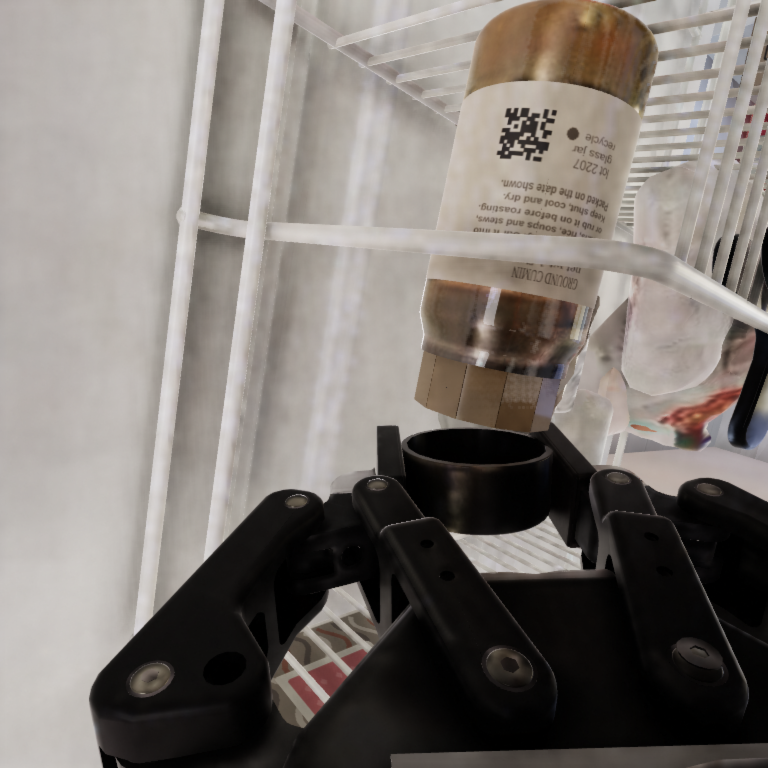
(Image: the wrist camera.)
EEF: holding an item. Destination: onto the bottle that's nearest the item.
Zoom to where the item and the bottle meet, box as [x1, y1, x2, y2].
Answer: [370, 300, 610, 540]
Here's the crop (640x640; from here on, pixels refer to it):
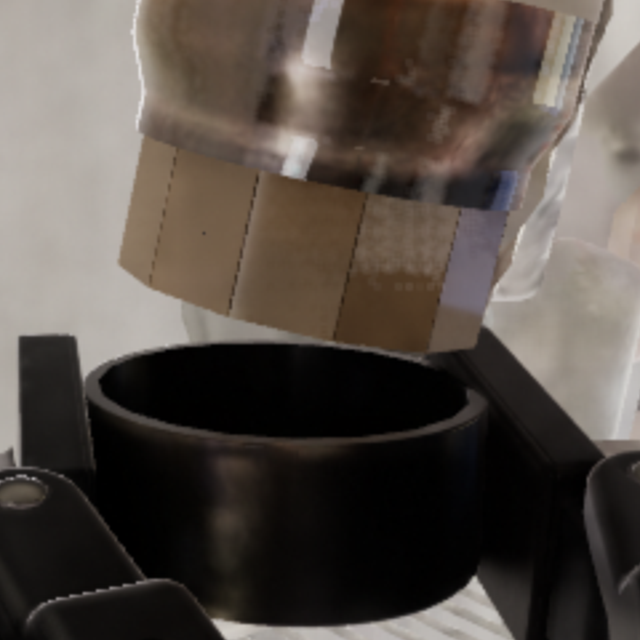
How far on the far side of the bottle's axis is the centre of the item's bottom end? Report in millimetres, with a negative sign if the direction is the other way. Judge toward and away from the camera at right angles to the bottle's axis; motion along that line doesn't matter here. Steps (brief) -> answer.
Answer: Leading end at (280, 384), bottle at (294, 298)
Gap along the axis ≈ 10.2 mm
Pushed straight on, it lands at (299, 295)
Its miss has a component of 4.1 px further from the camera
Scale that way ≈ 1.56 px/mm
Offset = 4.1 / 1.56 = 2.6 mm
So: +2.6
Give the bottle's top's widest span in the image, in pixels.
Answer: 363 px
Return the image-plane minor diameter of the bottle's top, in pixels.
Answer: 61 px
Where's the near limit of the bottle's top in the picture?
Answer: (287, 332)
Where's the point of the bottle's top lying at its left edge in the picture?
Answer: (120, 259)
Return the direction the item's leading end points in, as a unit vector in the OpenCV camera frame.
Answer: [-0.01, -0.99, -0.15]
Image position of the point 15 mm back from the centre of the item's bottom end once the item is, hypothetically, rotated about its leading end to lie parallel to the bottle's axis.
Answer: (252, 511)
